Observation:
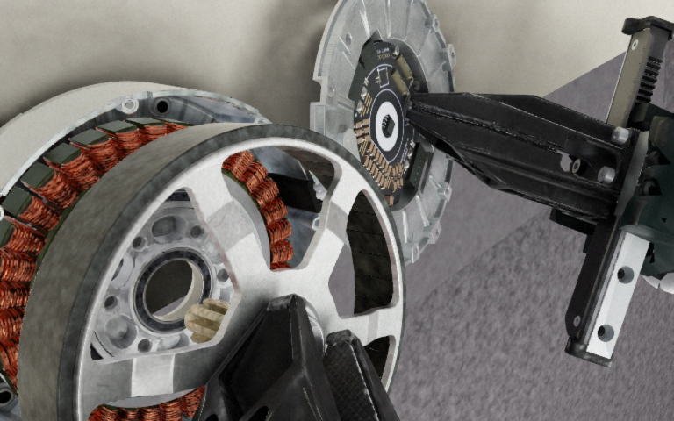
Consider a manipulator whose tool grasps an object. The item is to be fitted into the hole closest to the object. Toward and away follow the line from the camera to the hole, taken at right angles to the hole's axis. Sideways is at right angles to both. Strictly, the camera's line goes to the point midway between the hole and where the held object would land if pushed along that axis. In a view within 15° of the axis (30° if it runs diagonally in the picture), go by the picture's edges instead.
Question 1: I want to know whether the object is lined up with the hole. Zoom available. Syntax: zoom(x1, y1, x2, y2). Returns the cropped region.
zoom(90, 210, 260, 380)
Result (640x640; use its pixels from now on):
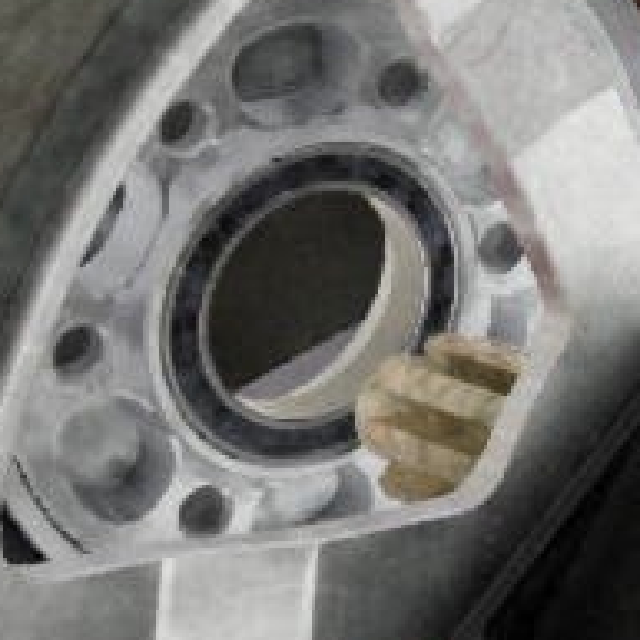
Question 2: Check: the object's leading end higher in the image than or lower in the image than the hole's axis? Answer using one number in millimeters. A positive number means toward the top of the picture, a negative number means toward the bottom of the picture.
-2.7
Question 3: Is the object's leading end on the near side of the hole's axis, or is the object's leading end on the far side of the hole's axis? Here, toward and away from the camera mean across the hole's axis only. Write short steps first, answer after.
Leading end at (398, 406), hole at (319, 305)
Gap along the axis ≈ 14.1 mm
Pushed straight in, it lands at (279, 332)
Its miss has a component of 18.8 px to the near side
Scale that way ≈ 13.21 px/mm
Offset = 18.8 / 13.21 = 1.4 mm
Answer: near side
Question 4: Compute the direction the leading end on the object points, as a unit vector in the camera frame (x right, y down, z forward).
[-0.73, -0.10, 0.67]
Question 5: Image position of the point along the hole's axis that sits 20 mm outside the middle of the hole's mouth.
(494, 409)
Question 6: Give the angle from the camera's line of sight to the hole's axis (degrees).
35
